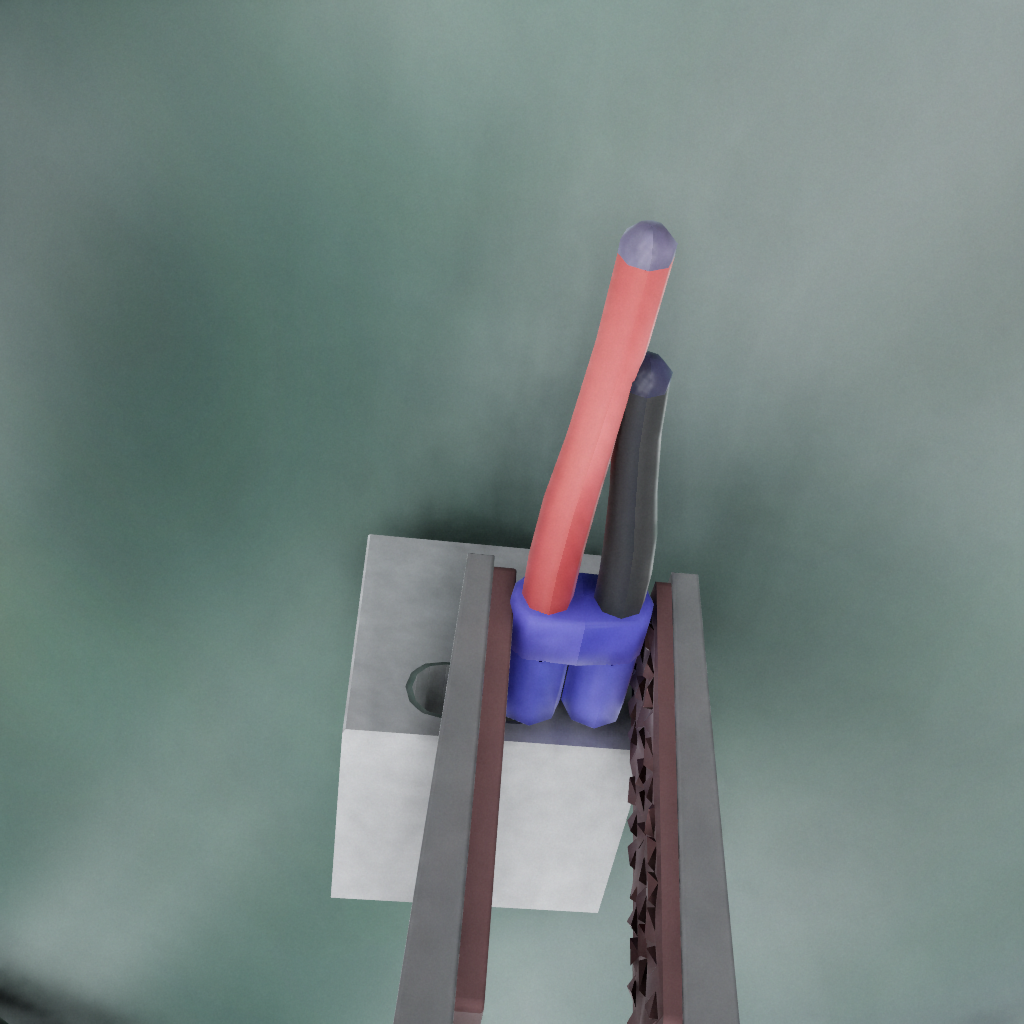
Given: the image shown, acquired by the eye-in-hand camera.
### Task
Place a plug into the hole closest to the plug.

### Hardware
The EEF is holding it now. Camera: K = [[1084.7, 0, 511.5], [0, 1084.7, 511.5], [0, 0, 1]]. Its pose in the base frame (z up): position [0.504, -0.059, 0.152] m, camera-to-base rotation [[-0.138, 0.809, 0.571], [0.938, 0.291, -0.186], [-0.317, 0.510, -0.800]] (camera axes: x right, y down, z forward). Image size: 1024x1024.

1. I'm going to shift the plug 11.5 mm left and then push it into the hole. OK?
No. Swing the plug's tail end 12° away from the camera, pivoting on its leading end. Then make that move, and slide it straight in.

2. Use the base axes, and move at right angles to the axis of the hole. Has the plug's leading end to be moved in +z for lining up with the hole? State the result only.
Yes

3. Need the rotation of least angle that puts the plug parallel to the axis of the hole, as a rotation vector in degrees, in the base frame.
[0, -12, 1]

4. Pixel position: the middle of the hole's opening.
[480, 692]

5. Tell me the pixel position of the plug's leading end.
[559, 702]

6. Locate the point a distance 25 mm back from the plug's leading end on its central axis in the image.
[584, 593]

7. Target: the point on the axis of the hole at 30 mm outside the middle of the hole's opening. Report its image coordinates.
[508, 525]

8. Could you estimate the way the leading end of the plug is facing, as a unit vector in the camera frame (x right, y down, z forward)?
[-0.09, 0.68, 0.73]

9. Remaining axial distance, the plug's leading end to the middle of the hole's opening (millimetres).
1.6 mm

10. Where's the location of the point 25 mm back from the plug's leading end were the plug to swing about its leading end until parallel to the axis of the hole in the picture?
[591, 566]

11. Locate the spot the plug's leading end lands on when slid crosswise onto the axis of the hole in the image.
[481, 684]

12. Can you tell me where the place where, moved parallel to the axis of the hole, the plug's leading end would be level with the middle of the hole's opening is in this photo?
[557, 710]

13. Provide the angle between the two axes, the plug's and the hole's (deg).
12
